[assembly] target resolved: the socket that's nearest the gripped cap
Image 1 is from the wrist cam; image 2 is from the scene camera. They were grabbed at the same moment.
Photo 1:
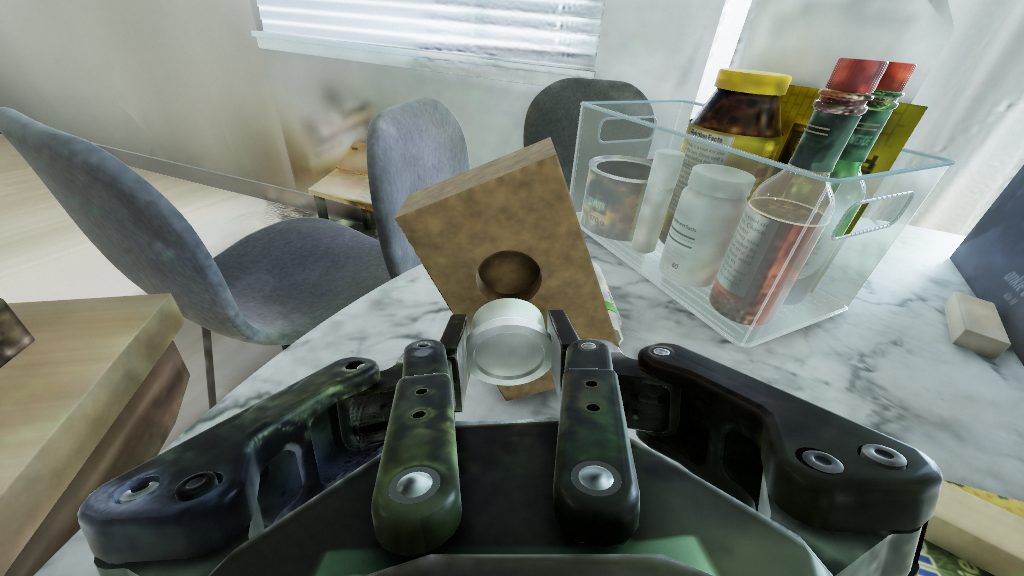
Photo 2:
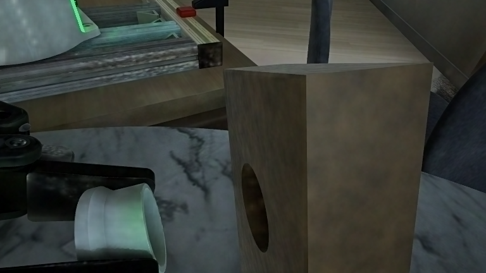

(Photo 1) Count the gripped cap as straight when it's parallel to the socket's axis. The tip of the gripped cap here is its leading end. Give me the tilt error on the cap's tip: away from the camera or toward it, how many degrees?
Toward the camera, 6°
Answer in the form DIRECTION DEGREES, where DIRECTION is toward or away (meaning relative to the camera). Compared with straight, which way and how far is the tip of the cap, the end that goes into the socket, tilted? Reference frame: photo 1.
toward 6
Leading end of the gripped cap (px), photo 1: [507, 324]
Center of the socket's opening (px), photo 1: [509, 279]
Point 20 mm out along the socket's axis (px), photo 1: [509, 304]
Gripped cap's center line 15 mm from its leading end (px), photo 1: [509, 353]
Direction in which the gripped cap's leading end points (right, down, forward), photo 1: [-0.04, -0.64, 0.77]
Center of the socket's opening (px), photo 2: [253, 206]
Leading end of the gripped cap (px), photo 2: [155, 225]
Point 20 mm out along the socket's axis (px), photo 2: [196, 218]
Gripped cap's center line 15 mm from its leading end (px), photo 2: [106, 240]
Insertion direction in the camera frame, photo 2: [0.96, -0.14, 0.23]
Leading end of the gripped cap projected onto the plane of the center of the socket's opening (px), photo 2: [252, 205]
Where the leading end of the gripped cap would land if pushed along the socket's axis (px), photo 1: [508, 279]
